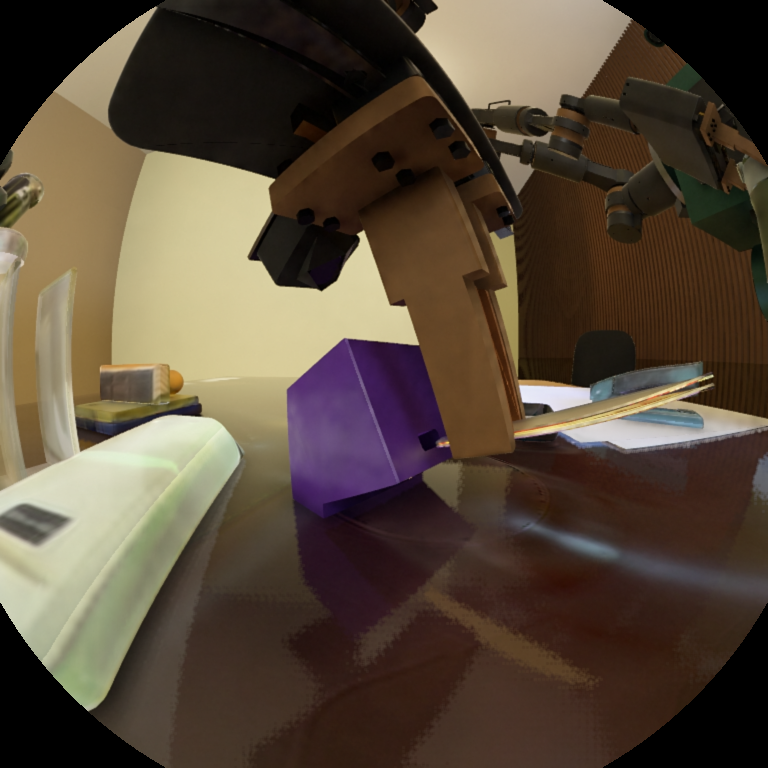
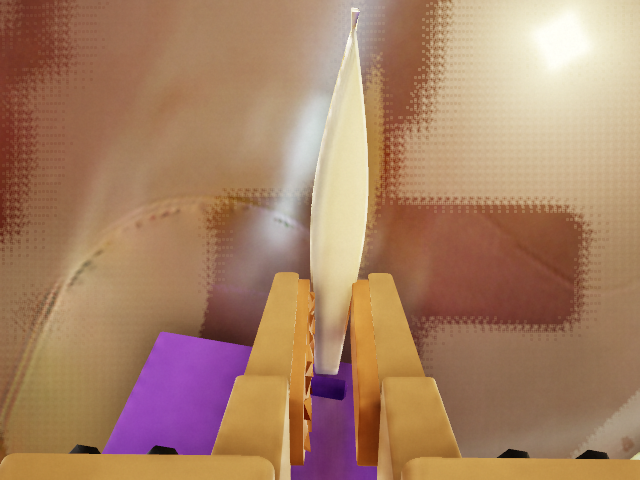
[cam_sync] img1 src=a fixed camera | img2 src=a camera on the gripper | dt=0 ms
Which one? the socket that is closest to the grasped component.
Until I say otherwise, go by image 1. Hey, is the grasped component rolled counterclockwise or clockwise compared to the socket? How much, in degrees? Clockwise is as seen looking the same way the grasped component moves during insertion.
9 deg counterclockwise
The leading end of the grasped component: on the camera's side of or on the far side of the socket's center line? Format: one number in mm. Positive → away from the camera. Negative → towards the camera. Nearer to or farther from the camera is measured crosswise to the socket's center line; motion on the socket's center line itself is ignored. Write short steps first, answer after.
Image 1: leading end at x=439, y=442, socket at x=430, y=439
Image 2: leading end at x=326, y=371, socket at x=322, y=386
Let g be the gap along the axis, d the offset away from image 1's camera, and s the offset downward in image 1
s ≈ 1.6 mm
In image 1 it looks 2.1 mm out along the axis: 0.83 g + 0.56 d - 0.01 s = 2.1
In image 2 it looks 0.5 mm across the axis (right is positive): -1.0 d + 0.09 s = 0.5
Solving: g = 2.8 mm, d = -0.4 mm
Answer: -0.4
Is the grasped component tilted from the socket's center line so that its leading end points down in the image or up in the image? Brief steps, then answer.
Leading end at x=439, y=442
50 mm back along its center line: x=638, y=401
If it were straight, that would be at x=624, y=354
The difference has a component of 48.8 px down in the image
At about 4.84 px/mm, that's 48.8 / 4.84 = 10.1 mm
Its tail end leans asin(10.1 / 50) = 12° that way, so its leading end points up in the image
Answer: up
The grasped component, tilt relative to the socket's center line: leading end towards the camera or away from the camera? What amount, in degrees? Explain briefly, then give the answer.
If it were straight, the grasped component would be seen about 57° from end-on
It's seen about 59° from end-on
Its tail end leans 59 - 57 = 2° away from the camera, so its leading end points towards the camera
Answer: 2 deg towards
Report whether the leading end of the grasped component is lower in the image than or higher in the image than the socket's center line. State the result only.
lower
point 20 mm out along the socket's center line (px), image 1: x=494, y=411
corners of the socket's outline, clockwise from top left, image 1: x=416, y=434, x=436, y=428, x=442, y=444, x=423, y=451
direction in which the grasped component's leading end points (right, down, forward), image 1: [-0.74, 0.23, 0.63]
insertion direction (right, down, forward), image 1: [-0.67, 0.42, 0.60]
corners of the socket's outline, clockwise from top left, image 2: x=301, y=372, x=348, y=381, x=344, y=401, x=296, y=392
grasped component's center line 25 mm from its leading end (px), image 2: x=334, y=262
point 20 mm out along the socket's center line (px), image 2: x=328, y=317
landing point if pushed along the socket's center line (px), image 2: x=325, y=380
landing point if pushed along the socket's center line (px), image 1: x=431, y=445
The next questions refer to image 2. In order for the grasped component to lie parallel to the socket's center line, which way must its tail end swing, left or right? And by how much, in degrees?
0 deg
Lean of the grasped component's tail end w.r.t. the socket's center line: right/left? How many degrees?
0 deg
